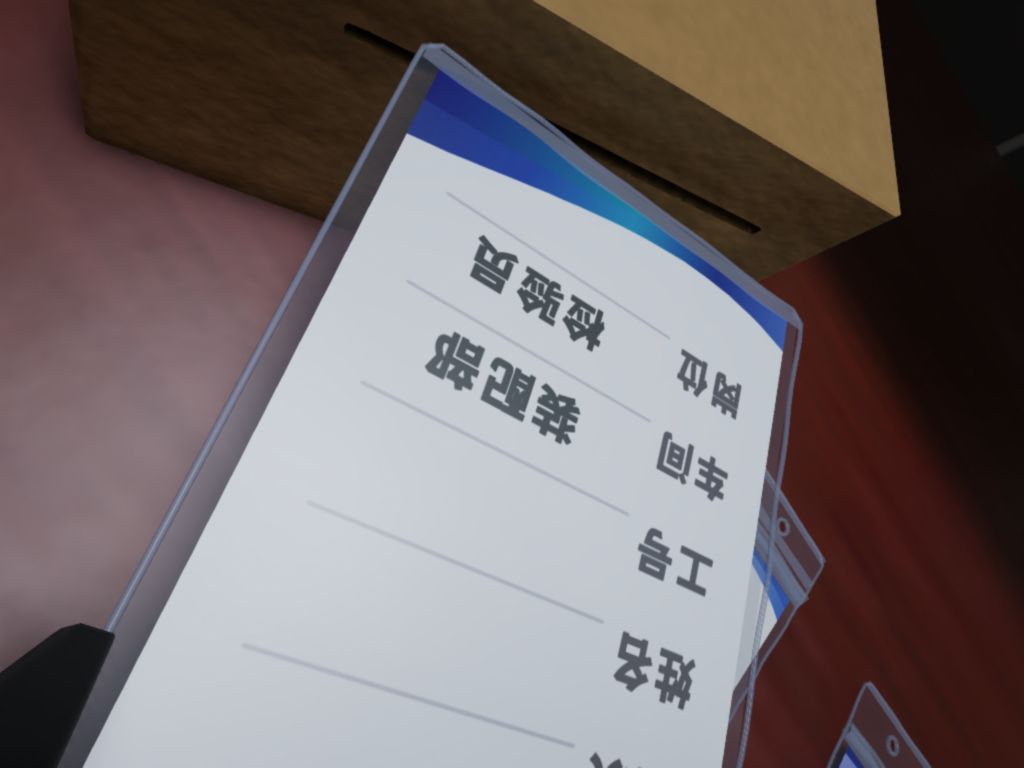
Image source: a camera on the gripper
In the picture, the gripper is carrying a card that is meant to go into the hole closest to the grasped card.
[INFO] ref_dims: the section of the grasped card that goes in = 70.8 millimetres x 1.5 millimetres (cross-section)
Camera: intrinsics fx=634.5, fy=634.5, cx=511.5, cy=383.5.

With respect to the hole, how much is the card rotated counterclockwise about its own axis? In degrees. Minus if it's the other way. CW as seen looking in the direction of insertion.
-1
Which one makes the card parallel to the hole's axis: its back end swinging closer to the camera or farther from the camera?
farther
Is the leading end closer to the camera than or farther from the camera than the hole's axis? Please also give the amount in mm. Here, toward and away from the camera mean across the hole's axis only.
1.1 mm farther
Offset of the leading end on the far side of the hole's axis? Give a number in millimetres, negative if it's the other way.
1.1
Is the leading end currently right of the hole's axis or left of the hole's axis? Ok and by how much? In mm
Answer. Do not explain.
8.4 mm right
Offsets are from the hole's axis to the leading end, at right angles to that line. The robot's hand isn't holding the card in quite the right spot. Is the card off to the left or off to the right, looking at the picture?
It's off to the right.
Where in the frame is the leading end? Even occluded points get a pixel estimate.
(641, 194)
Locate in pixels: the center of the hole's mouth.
(585, 146)
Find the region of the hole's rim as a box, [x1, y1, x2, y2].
[343, 29, 759, 231]
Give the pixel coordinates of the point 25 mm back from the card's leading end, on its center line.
(599, 342)
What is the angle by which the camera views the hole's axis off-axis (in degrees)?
50
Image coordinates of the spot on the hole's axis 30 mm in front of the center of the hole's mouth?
(571, 332)
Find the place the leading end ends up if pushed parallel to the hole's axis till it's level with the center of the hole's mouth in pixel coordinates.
(643, 151)
